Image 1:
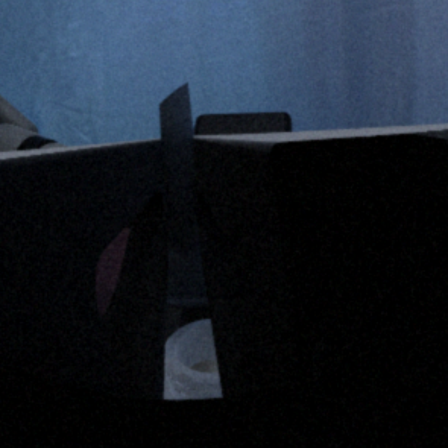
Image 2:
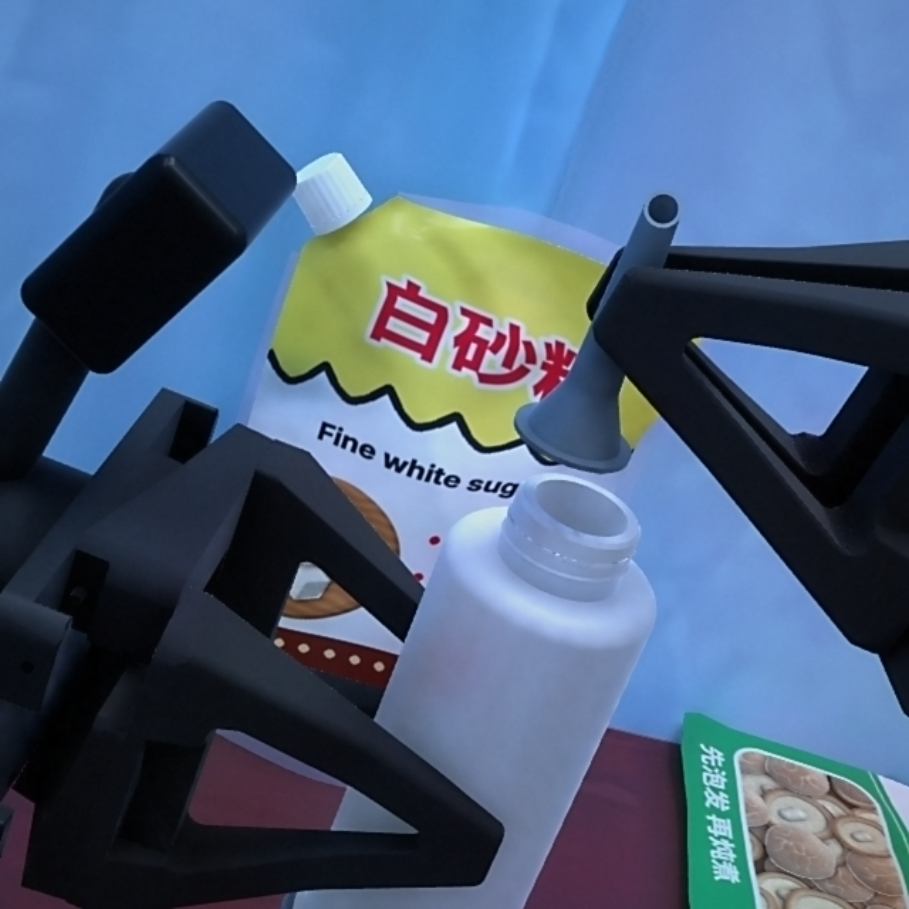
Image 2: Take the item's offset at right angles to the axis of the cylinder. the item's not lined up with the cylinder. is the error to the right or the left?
to the left
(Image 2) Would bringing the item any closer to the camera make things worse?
Yes
